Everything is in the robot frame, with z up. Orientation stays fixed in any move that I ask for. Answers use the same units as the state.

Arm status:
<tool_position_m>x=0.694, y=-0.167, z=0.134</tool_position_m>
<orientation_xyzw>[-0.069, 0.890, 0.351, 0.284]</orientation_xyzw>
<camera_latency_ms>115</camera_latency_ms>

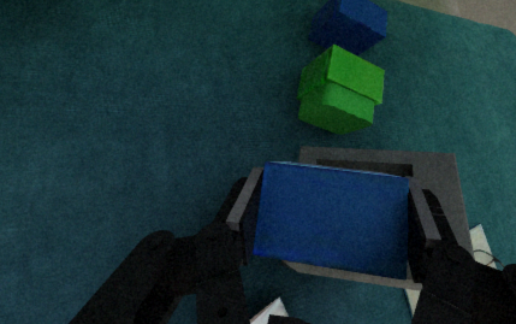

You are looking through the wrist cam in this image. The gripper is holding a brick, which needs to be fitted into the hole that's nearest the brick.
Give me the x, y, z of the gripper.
x=0.694, y=-0.167, z=0.134
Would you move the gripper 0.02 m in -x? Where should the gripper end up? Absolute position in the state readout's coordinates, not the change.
x=0.674, y=-0.167, z=0.134
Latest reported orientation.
[-0.069, 0.890, 0.351, 0.284]
